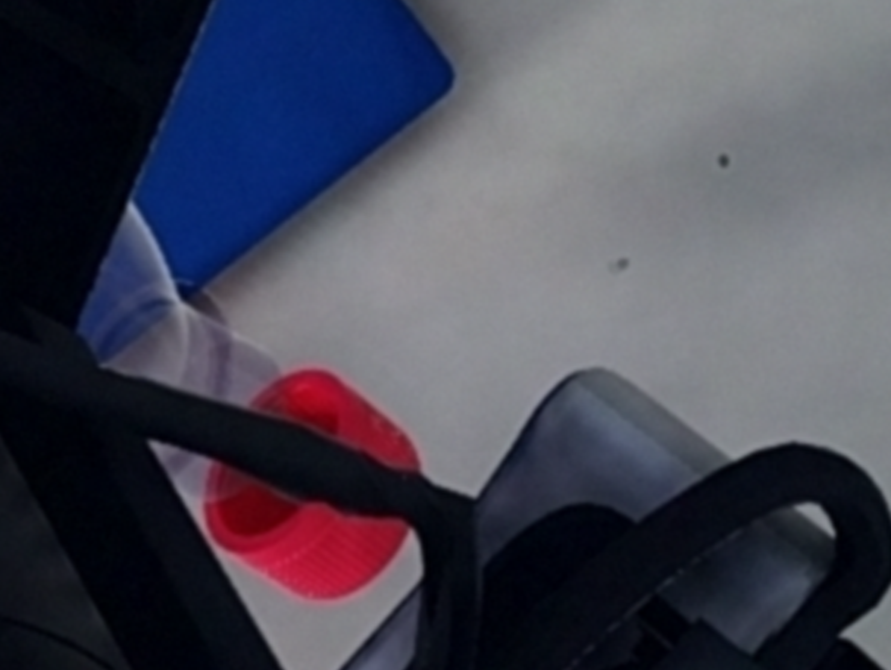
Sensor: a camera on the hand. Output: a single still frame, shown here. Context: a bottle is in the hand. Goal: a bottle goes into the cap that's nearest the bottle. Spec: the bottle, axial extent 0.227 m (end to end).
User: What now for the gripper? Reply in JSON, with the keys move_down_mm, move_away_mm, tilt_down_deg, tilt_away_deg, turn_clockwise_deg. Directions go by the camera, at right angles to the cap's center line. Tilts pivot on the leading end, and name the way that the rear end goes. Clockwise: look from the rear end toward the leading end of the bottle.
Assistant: {"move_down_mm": 0.0, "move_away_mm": -1.7, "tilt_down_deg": -7, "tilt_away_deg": 14, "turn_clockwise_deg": 0}
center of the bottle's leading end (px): [221, 419]
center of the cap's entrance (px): [275, 458]
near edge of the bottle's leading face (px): [273, 453]
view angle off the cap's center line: 56 deg
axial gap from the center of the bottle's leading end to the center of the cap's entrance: 11 mm
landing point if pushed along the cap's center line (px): [270, 454]
